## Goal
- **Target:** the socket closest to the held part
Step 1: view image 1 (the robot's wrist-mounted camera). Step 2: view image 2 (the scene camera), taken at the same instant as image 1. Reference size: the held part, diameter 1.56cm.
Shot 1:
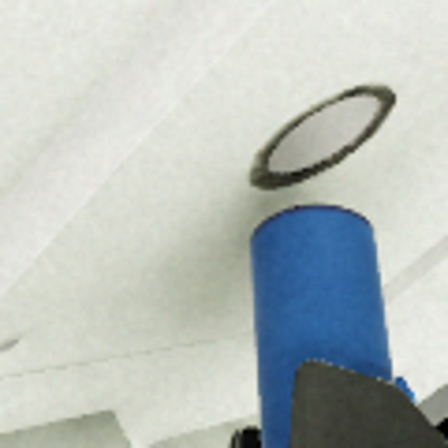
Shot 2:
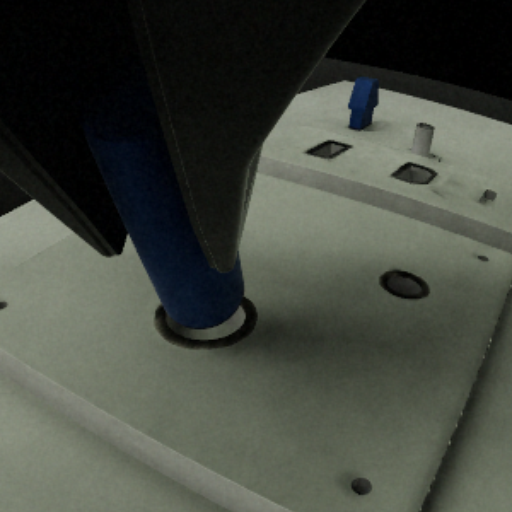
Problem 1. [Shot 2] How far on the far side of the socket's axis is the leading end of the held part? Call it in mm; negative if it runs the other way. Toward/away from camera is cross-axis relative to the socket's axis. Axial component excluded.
-9
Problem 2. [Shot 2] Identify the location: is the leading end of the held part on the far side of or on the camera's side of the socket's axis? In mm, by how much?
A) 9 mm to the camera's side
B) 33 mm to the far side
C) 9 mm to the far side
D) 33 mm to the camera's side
A
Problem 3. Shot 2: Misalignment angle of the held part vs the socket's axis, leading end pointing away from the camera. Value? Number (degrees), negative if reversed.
27.9
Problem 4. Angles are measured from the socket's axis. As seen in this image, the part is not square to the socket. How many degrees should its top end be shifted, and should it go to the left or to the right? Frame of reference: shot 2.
7.9 degrees, to the right
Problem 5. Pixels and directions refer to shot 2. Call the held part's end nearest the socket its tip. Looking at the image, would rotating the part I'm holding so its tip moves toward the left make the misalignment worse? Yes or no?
No
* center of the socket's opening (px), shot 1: (325, 137)
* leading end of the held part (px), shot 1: (312, 238)
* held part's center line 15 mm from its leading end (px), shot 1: (322, 344)
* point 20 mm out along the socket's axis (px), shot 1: (405, 261)
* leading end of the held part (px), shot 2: (203, 292)
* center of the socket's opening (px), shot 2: (205, 314)
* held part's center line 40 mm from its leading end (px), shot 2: (157, 144)
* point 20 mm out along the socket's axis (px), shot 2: (204, 231)
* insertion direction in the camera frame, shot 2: [-0.12, 0.74, 0.66]
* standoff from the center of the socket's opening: 12 mm
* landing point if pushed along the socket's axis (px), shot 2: (204, 342)
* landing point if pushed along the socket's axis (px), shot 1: (264, 161)
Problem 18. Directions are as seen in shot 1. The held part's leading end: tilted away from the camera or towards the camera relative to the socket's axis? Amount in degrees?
away, 20.4 degrees
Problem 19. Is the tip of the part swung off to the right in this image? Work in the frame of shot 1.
Yes.
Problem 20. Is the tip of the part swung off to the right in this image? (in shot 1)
Yes.
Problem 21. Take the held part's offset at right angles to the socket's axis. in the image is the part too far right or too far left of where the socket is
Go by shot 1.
too far left
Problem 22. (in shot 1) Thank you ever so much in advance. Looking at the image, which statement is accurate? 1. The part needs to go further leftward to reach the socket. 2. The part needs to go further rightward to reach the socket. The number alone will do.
2
